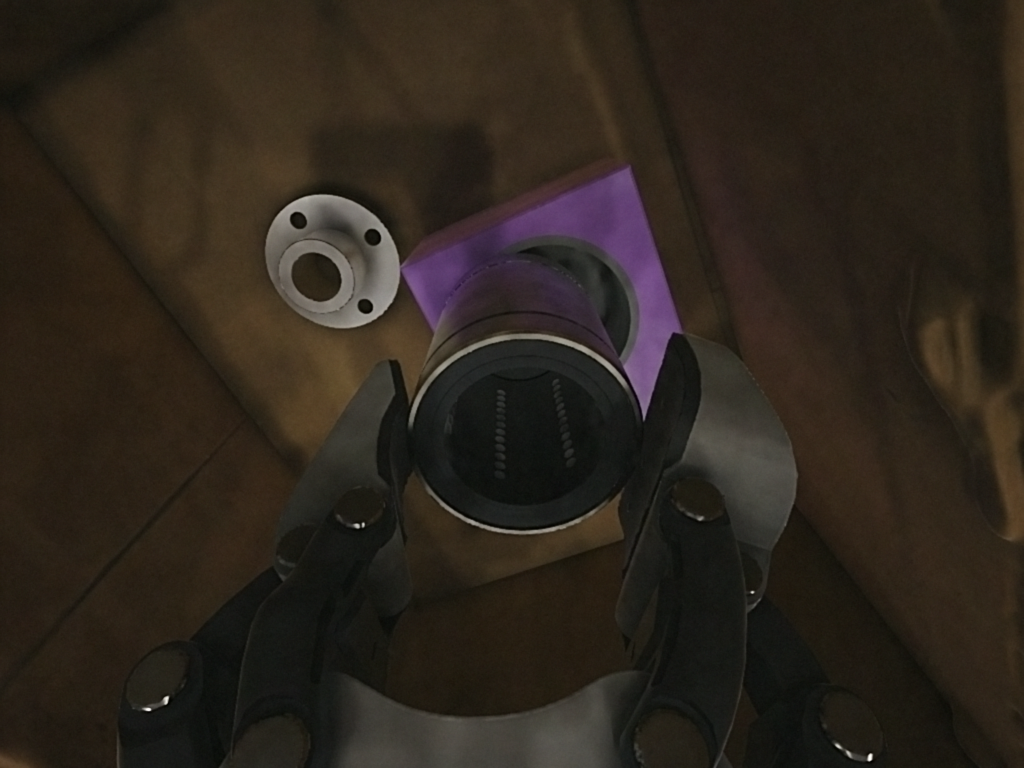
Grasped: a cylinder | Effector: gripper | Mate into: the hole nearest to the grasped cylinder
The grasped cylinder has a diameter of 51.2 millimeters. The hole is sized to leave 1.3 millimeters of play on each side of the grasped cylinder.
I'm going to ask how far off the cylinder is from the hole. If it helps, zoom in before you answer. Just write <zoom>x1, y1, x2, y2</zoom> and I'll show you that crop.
<zoom>350, 160, 710, 520</zoom>
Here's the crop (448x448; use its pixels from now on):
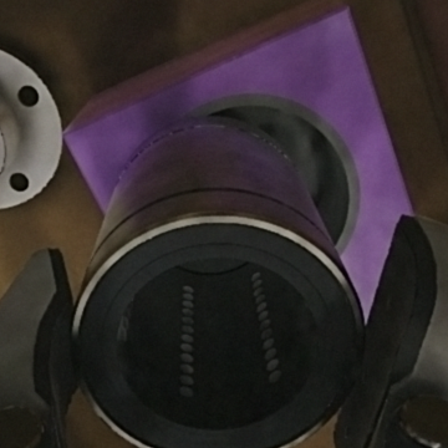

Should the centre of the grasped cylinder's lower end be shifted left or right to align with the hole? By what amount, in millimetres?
10.7 mm right

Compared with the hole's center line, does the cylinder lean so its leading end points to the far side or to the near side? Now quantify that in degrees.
0 degrees
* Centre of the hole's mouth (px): x=249, y=206
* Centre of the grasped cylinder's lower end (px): x=209, y=211
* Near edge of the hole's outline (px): x=240, y=106
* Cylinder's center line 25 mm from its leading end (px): x=211, y=248
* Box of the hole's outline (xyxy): [150, 106, 349, 294]
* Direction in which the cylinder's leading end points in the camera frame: [-0.01, -0.44, 0.90]
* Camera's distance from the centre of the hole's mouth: 18.0 cm
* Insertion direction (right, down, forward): [0.00, -0.44, 0.90]
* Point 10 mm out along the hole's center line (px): x=251, y=219
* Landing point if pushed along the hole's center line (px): x=209, y=208
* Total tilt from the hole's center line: 1 degree
